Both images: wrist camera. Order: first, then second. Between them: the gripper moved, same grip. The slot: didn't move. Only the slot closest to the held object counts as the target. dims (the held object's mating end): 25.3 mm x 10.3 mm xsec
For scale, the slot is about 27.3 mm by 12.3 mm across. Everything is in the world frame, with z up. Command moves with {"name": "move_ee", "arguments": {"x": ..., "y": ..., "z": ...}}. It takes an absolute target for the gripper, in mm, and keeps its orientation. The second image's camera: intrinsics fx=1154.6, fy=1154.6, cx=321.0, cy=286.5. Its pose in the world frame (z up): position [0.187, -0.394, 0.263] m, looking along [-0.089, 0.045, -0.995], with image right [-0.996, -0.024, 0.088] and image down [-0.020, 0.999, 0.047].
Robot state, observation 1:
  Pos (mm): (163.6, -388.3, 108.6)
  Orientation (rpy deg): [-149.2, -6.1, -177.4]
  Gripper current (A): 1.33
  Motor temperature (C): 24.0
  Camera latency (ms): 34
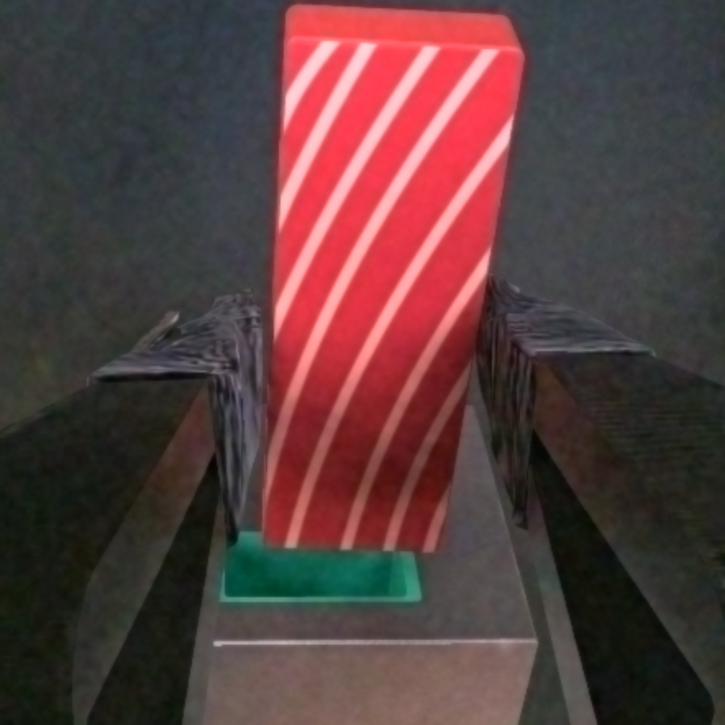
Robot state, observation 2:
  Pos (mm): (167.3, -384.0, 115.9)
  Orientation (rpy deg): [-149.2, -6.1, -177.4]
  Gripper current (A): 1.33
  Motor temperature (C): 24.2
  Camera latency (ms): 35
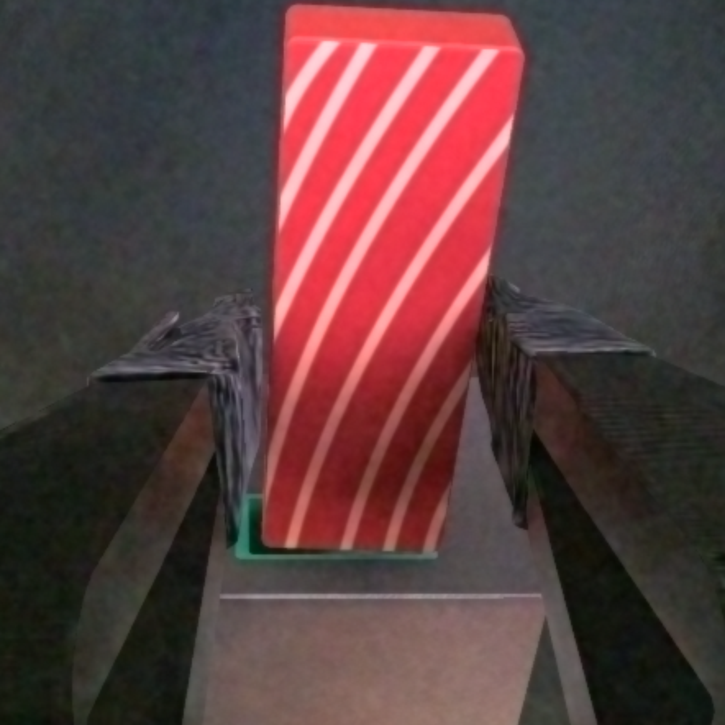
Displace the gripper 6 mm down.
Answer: {"name": "move_ee", "arguments": {"x": 167.3, "y": -384.0, "z": 109.9}}
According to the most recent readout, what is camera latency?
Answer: 35 ms
